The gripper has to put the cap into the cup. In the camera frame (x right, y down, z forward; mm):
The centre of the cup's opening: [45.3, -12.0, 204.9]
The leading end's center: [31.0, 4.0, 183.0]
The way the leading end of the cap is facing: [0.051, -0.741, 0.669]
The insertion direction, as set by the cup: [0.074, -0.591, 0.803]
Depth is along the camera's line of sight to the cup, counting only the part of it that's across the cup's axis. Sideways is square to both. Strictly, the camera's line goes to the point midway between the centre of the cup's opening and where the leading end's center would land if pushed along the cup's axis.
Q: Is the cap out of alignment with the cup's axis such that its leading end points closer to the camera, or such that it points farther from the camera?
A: Closer
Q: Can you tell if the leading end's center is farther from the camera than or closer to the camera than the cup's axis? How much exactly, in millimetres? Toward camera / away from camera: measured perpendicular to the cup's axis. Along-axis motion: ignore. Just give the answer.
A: 2.9 mm closer
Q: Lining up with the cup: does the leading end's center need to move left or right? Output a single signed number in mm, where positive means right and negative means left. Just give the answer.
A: 12.0
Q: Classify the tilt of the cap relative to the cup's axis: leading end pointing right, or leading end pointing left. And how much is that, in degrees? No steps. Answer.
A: 1.4° right
